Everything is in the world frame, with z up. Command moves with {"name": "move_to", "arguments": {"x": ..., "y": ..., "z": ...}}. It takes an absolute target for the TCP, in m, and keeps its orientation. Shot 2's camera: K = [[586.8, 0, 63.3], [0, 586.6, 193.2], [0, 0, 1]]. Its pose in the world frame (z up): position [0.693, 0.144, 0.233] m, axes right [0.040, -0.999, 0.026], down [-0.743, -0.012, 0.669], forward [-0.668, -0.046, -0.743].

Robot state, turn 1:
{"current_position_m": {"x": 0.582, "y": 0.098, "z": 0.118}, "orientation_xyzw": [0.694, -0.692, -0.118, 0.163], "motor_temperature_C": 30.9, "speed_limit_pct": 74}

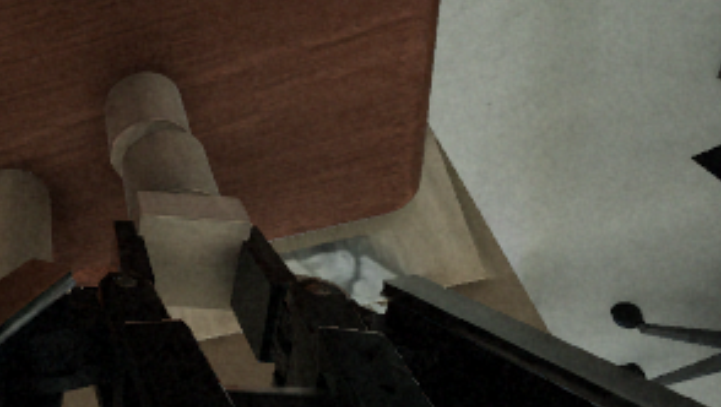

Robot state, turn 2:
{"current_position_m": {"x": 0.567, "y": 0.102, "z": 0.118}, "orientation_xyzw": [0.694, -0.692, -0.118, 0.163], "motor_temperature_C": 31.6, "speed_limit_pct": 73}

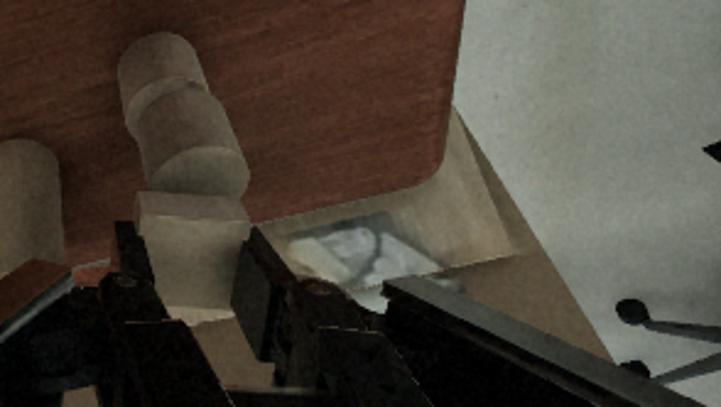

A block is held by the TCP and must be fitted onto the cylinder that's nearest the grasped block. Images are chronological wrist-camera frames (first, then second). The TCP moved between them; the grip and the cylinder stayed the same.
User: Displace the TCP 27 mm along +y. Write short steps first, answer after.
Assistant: Now at {"x": 0.567, "y": 0.102, "z": 0.118}
Move by {"x": 0.000, "y": 0.027, "z": 0.000}
x: 0.567 + 0.000 = 0.567
y: 0.102 + 0.027 = 0.129
z: 0.118 + 0.000 = 0.118
=> {"name": "move_to", "arguments": {"x": 0.567, "y": 0.129, "z": 0.118}}
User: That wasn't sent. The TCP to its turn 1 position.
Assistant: {"name": "move_to", "arguments": {"x": 0.582, "y": 0.098, "z": 0.118}}
